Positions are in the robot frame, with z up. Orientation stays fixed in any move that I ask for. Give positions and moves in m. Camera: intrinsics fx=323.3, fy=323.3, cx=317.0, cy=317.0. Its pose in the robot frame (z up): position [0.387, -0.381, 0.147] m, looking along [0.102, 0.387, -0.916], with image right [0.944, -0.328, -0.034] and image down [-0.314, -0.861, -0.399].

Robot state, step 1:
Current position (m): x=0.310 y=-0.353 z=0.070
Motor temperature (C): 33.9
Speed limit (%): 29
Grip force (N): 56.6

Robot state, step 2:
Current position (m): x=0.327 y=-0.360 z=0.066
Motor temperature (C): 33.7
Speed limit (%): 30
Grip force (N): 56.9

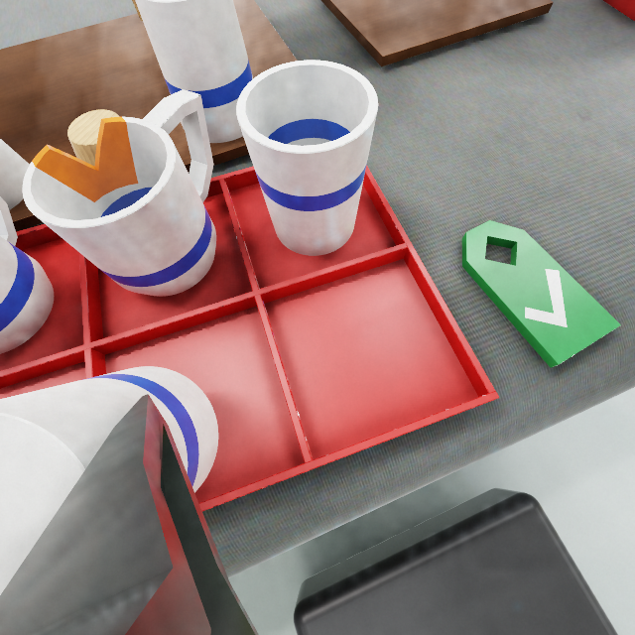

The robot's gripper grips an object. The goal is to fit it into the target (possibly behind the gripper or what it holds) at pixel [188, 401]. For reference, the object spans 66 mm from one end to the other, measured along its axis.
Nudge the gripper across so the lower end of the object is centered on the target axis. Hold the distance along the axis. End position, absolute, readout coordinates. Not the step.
x=0.340 y=-0.348 z=0.066

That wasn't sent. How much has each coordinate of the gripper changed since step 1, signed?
x=0.017 y=-0.007 z=-0.004
